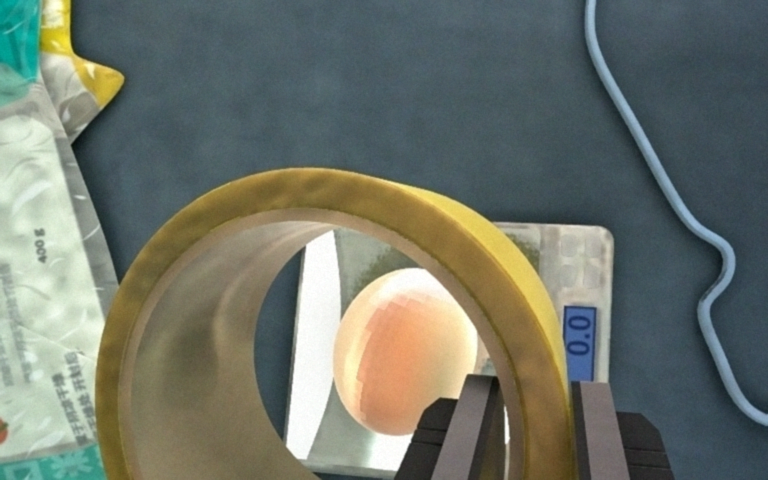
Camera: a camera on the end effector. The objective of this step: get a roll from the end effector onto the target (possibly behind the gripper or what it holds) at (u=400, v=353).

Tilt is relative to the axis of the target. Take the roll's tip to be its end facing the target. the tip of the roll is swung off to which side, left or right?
right
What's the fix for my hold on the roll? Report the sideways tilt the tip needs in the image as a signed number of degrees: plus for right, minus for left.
-11°
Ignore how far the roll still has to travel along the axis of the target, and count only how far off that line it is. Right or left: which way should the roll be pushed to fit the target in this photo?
It should be pushed to the right.
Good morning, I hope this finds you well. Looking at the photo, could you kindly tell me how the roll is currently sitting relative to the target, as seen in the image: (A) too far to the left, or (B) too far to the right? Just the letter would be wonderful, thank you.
A
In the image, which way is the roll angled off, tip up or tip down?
Tip up
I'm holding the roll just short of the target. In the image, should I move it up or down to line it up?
up
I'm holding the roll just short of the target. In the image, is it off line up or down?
down
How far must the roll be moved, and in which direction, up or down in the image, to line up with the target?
1.4 mm up
